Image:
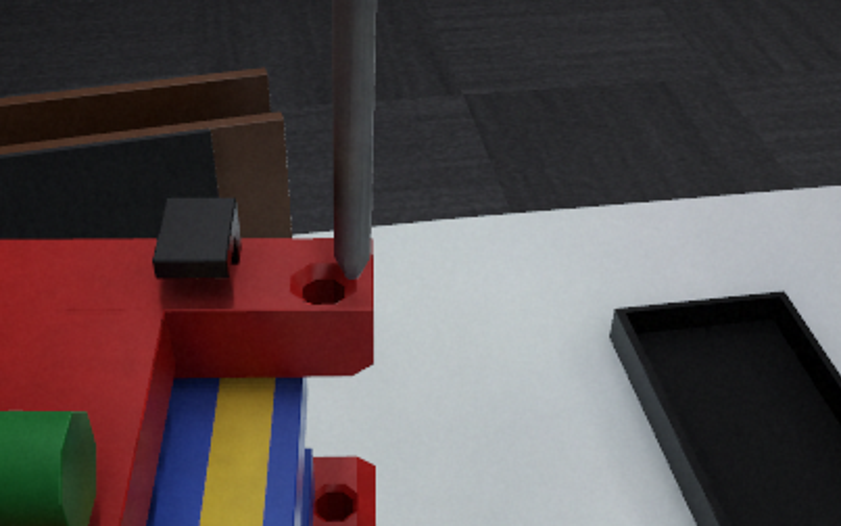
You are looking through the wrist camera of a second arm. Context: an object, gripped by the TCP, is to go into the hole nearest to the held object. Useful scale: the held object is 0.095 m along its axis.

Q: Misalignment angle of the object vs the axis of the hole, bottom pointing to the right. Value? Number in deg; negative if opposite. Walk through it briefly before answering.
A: Bottom at (352, 277)
30 mm back along its center line: (353, 119)
If it were straight, that would be at (348, 120)
The difference has a component of 5.4 px to the right
At about 6.62 px/mm, that's 5.4 / 6.62 = 0.8 mm
Its upper end leans asin(0.8 / 30) = 2° that way, so its bottom points to the left
=> -2
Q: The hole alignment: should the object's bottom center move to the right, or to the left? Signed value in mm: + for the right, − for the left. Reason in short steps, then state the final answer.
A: Bottom at (352, 277), hole at (323, 283)
Gap along the axis ≈ 3.0 mm
Pushed straight in, it lands at (352, 291)
Its miss has a component of 29.1 px to the right
Scale that way ≈ 5.79 px/mm
Offset = 29.1 / 5.79 = 5.0 mm
=> -5.0
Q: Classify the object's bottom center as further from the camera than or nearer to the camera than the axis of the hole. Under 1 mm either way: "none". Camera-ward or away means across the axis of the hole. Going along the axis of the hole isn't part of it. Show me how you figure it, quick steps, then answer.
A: Bottom at (352, 277), hole at (323, 283)
Gap along the axis ≈ 3.0 mm
Pushed straight in, it lands at (352, 291)
Its miss has a component of 8.5 px nearer to the camera
Scale that way ≈ 3.63 px/mm
Offset = 8.5 / 3.63 = 2.3 mm
=> nearer
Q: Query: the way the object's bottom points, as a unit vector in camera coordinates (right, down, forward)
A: [-0.04, 0.73, 0.68]
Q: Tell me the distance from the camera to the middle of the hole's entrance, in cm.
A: 18.8 cm
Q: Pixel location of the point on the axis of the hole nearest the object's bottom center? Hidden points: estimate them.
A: (322, 269)
